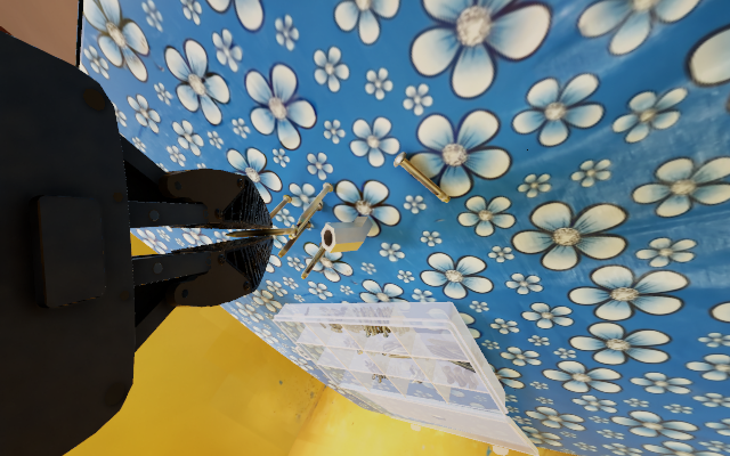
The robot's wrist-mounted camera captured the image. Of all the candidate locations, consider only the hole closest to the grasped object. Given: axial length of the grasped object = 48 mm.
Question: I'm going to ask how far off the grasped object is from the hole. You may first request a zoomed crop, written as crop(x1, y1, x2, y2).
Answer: crop(240, 180, 360, 300)
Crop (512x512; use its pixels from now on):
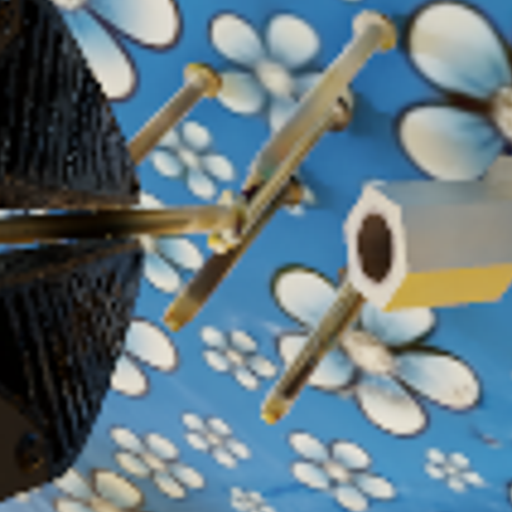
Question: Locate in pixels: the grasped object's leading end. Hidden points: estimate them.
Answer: (242, 215)
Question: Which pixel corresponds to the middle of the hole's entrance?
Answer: (374, 247)
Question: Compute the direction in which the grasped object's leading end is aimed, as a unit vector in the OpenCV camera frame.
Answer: [0.83, -0.05, 0.56]
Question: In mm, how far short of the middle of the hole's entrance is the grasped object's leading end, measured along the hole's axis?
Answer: 27.0 mm
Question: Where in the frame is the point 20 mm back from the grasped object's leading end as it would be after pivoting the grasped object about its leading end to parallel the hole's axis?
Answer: (128, 221)
